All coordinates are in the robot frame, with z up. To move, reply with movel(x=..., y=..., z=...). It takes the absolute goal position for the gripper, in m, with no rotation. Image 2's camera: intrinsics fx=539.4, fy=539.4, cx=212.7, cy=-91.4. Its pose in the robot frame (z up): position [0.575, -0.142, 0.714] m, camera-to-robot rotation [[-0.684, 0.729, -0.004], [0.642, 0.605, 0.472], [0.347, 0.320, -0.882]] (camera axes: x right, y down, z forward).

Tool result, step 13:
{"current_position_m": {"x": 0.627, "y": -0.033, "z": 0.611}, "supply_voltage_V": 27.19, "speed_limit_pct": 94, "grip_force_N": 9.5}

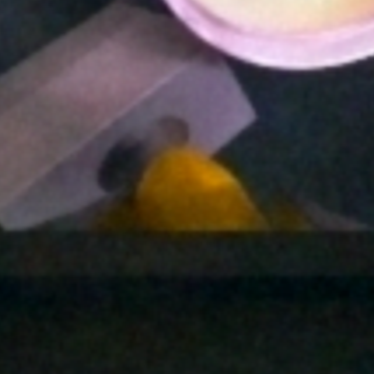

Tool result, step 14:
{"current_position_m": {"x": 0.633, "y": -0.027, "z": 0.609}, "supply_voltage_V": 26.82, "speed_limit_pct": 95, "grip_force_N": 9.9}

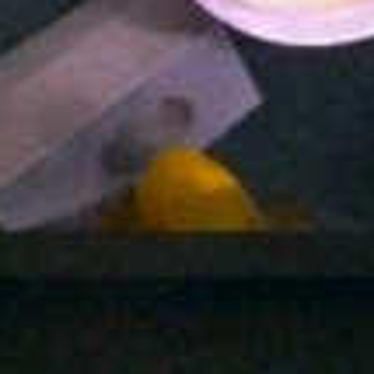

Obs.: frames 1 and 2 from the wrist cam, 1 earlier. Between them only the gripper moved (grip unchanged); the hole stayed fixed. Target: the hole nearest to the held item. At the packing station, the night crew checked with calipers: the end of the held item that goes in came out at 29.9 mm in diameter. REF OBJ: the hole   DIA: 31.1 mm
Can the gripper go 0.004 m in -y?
movel(x=0.633, y=-0.031, z=0.609)
